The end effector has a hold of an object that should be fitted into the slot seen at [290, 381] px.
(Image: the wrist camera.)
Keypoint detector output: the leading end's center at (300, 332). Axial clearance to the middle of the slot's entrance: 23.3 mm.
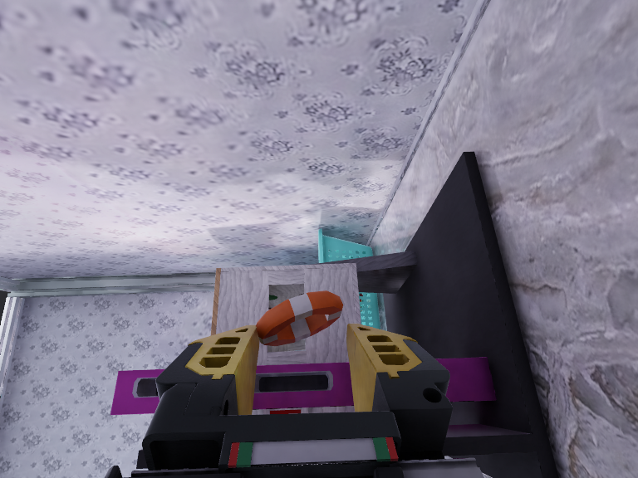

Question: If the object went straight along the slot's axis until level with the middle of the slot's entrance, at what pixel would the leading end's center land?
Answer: (301, 339)

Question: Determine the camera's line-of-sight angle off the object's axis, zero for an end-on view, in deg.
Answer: 17°

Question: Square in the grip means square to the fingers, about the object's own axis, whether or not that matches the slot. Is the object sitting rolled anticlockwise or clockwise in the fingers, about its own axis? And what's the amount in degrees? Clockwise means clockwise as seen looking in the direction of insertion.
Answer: anticlockwise, 20°

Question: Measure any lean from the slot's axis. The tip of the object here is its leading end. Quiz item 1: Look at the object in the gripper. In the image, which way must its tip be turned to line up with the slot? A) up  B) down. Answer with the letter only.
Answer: A

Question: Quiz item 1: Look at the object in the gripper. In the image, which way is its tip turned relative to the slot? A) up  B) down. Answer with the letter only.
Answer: B

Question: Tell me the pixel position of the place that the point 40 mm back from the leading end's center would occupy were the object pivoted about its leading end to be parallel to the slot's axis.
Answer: (295, 318)

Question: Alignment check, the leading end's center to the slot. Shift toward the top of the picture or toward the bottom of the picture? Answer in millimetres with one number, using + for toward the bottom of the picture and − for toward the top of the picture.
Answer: 25.6

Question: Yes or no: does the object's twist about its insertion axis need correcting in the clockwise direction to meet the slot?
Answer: Yes

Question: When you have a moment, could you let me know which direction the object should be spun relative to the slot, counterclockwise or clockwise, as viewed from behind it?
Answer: Clockwise
